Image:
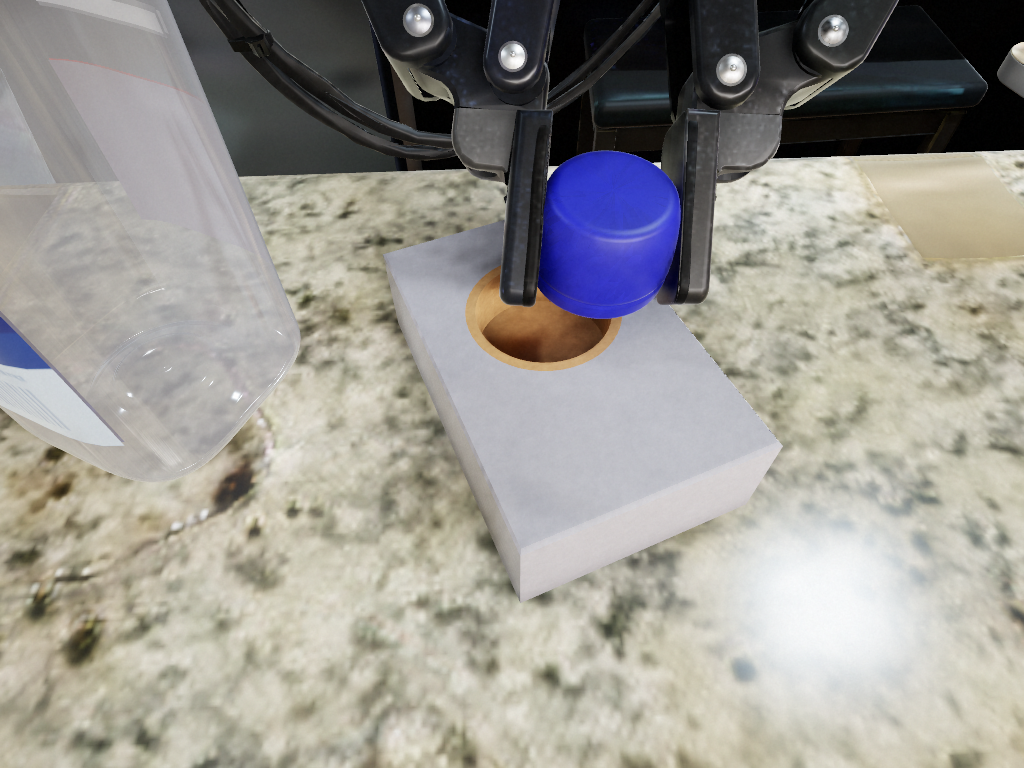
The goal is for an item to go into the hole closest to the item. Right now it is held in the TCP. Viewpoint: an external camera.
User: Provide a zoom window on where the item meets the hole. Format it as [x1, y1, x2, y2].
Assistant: [380, 30, 820, 470]
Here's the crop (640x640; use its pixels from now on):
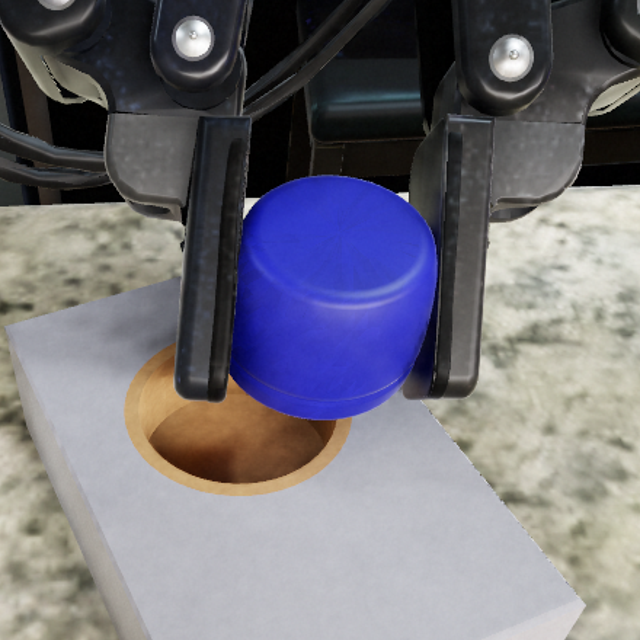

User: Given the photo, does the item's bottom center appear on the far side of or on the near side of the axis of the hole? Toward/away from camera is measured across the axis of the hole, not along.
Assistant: far side

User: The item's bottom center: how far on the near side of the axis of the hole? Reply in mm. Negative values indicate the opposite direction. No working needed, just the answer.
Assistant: -3.6

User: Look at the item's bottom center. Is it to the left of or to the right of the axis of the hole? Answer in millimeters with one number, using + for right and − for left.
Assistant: 11.5

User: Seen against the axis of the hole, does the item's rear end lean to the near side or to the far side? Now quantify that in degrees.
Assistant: 6° to the near side

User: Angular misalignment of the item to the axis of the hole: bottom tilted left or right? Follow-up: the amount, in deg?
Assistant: 2° left

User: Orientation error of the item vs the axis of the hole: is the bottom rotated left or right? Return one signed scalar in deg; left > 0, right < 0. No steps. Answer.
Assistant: 2

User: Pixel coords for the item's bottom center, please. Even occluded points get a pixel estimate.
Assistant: (314, 349)

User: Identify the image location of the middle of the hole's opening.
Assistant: (237, 406)

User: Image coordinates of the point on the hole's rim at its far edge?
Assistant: (245, 338)

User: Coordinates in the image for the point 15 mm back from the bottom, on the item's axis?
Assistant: (328, 279)

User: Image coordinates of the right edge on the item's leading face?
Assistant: (409, 359)

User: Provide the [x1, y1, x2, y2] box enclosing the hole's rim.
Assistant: [138, 338, 337, 483]

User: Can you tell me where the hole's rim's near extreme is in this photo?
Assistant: (228, 483)

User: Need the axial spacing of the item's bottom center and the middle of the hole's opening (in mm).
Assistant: 10.4

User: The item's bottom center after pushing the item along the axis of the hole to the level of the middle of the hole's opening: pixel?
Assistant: (308, 396)

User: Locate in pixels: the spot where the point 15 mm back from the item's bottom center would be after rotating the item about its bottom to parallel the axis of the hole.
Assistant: (324, 272)
